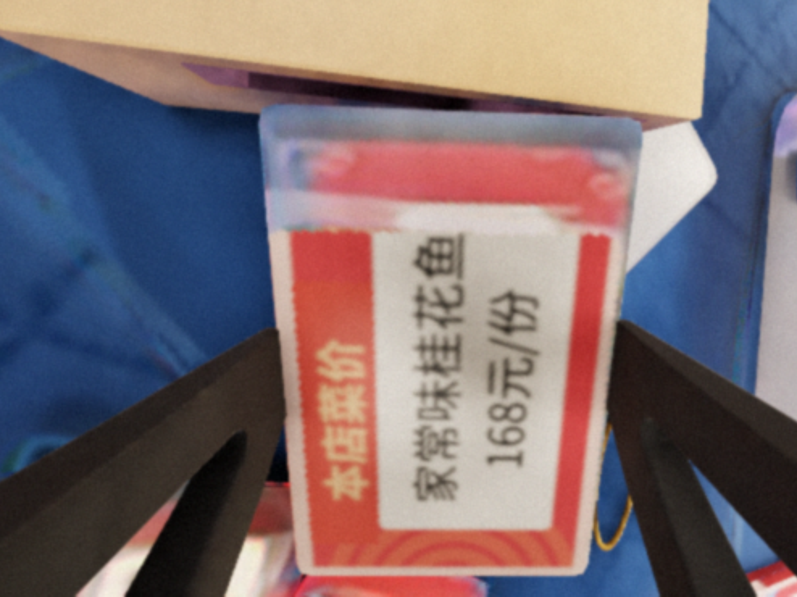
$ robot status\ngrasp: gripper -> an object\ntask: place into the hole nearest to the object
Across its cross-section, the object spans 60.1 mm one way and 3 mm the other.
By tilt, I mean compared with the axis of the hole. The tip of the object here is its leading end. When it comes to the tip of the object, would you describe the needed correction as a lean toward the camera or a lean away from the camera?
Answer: Away
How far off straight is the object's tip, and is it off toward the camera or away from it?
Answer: 9.2°, toward the camera
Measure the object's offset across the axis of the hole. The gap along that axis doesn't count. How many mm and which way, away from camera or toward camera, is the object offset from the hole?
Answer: 5.1 mm toward the camera.
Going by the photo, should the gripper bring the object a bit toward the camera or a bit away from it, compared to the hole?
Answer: A bit away from the camera, 5.1 mm.
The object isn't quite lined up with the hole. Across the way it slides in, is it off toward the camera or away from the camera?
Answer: toward
